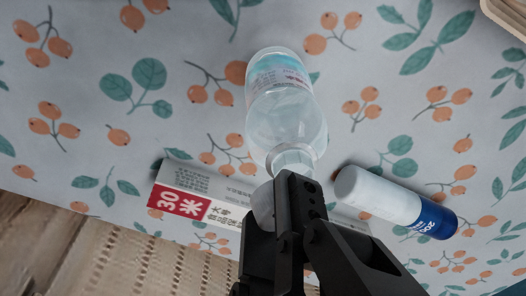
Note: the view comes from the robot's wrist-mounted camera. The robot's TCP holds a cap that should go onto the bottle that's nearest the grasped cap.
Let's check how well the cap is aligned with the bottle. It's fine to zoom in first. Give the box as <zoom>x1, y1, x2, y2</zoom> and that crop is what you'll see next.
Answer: <zoom>220, 150, 350, 280</zoom>
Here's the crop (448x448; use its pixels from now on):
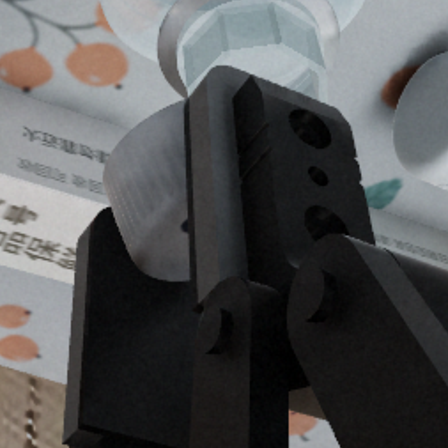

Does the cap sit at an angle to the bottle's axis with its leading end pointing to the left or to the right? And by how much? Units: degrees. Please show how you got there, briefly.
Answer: Leading end at (190, 152)
10 mm back along its center line: (214, 204)
If it were straight, that would be at (195, 199)
The difference has a component of 18.0 px to the right
At about 6.6 px/mm, that's 18.0 / 6.6 = 2.7 mm
Its tail end leans asin(2.7 / 10) = 16° that way, so its leading end points to the left
So: left, 16 degrees

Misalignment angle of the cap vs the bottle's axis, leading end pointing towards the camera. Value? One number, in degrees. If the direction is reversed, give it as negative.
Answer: 13

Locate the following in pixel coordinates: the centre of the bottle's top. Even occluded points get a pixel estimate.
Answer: (258, 100)

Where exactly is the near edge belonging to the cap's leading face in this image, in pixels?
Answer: (186, 97)

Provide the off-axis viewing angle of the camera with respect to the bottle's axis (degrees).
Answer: 42 degrees

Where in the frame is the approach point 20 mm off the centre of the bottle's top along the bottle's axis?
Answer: (275, 189)

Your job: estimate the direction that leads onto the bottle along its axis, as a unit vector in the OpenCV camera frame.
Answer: [-0.04, -0.58, 0.81]

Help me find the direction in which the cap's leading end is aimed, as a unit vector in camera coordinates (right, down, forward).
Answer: [-0.34, -0.68, 0.65]

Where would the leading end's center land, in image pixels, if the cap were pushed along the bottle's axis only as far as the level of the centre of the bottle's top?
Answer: (186, 112)

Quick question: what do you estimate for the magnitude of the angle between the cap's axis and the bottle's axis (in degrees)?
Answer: 20 degrees
